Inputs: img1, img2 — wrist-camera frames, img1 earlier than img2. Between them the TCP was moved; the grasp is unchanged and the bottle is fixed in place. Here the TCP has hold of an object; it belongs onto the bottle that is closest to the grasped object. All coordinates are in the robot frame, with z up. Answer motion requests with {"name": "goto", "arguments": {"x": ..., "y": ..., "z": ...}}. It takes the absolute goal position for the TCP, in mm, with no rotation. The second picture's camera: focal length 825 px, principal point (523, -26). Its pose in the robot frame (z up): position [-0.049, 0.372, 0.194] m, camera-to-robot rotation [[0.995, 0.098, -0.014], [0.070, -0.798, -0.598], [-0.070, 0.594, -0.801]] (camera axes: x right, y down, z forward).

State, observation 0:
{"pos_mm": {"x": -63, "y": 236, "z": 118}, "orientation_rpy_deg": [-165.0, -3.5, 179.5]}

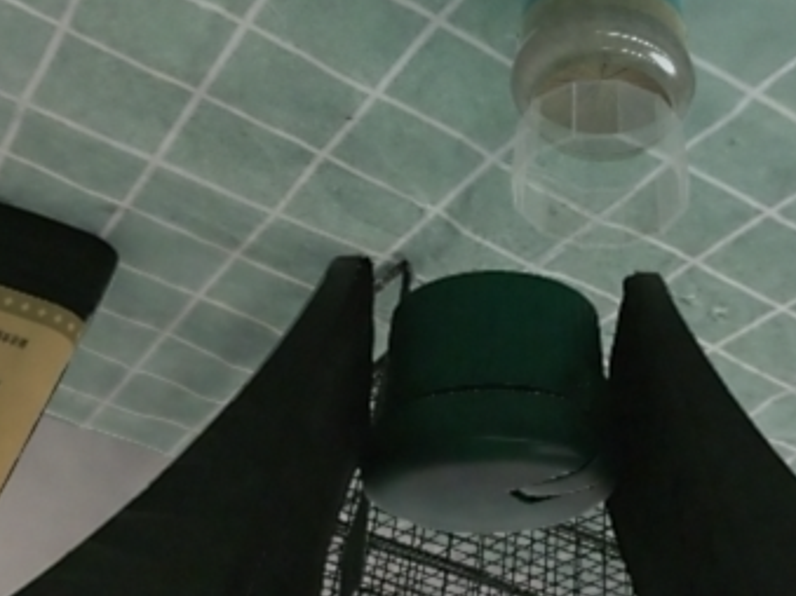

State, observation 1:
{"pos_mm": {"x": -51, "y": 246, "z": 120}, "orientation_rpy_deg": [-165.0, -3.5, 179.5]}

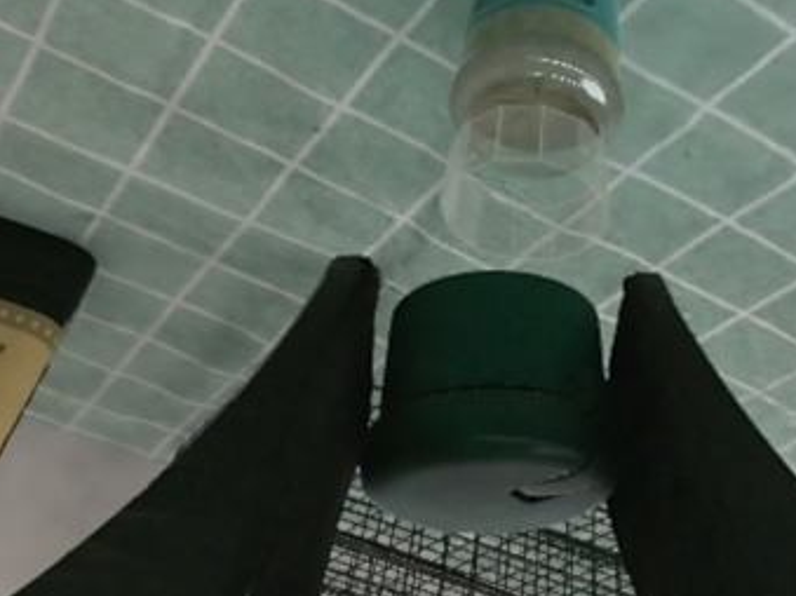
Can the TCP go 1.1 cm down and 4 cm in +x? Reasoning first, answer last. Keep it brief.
Now at {"x": -51, "y": 246, "z": 120}
Move by {"x": 40, "y": 0, "z": -11}
x: -51 + 40 = -11
y: 246 + 0 = 246
z: 120 - 11 = 109
Answer: {"name": "goto", "arguments": {"x": -11, "y": 246, "z": 109}}
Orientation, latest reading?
[-165.0, -3.5, 179.5]
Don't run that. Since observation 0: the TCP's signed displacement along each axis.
{"x": 12, "y": 10, "z": 2}
